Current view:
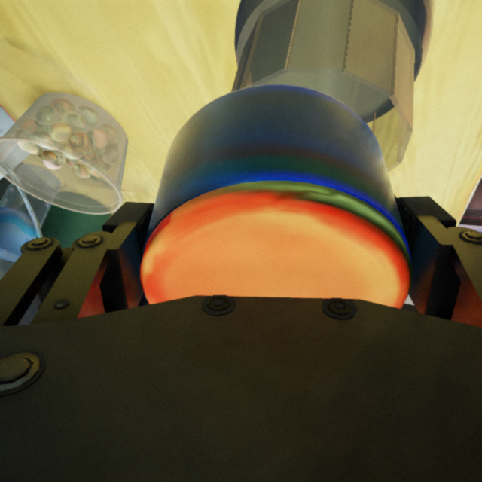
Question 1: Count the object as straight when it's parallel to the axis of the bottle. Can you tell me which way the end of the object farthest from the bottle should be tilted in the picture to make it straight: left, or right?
Left

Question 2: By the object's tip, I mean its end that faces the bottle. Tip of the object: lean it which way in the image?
Right

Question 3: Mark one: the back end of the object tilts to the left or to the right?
right

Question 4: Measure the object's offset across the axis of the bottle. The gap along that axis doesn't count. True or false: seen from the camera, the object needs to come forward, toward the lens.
True

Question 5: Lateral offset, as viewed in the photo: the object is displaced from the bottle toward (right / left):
Left

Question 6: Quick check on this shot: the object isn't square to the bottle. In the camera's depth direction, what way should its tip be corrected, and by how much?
Toward the camera, 19°

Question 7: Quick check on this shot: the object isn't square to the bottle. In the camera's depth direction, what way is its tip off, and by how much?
Away from the camera, 19°
